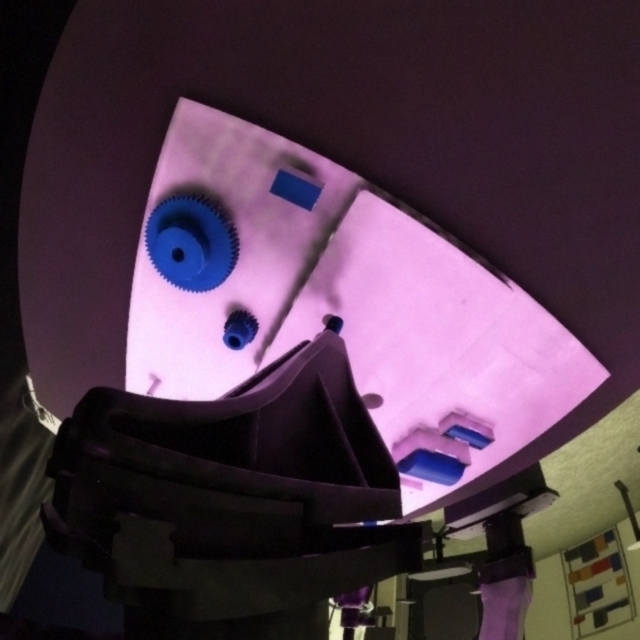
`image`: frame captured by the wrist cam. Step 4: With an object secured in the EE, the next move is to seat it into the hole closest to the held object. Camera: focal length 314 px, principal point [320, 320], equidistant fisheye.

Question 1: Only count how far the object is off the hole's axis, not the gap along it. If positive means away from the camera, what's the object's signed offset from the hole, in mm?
-6.1 mm

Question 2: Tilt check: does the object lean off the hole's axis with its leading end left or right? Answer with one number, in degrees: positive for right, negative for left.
+10

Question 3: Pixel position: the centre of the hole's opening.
[329, 320]

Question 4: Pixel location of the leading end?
[336, 322]

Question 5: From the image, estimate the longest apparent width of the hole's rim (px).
15

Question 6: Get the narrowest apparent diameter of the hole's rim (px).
13

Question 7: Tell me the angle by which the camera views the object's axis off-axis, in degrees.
33

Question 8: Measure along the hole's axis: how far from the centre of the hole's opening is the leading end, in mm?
9.2 mm

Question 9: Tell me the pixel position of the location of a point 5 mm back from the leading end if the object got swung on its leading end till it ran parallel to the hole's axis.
[335, 327]

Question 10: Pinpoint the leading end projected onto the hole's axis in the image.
[328, 329]

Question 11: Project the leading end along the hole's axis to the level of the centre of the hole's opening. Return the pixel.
[337, 313]
